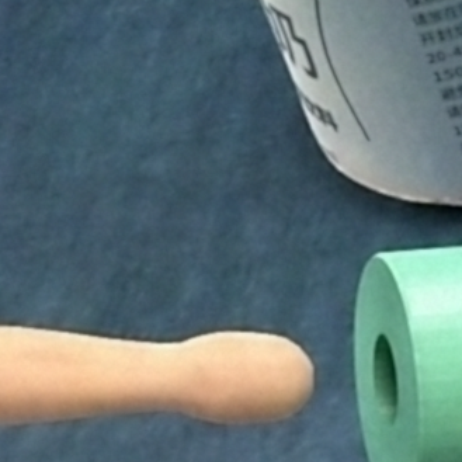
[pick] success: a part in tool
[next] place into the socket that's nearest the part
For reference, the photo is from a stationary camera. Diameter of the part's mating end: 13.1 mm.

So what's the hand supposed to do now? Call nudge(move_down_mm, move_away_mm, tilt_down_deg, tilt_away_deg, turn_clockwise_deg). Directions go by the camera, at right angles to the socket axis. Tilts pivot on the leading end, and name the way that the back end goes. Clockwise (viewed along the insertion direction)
nudge(1.3, 2.4, 6, -15, 0)

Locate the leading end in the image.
(312, 379)

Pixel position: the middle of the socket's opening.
(385, 381)

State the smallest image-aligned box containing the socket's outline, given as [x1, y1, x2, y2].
[373, 333, 398, 430]

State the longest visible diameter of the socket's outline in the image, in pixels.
97

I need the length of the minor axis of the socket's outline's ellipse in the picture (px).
23

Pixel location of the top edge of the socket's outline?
(381, 333)

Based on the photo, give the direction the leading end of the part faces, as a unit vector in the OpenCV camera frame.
[0.99, 0.01, -0.12]

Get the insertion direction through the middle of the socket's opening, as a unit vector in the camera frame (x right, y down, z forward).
[0.99, -0.08, 0.14]

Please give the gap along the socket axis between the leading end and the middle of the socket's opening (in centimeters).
1.12

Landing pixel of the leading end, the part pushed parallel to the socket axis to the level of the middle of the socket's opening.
(388, 372)

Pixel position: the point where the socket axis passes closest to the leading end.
(309, 388)
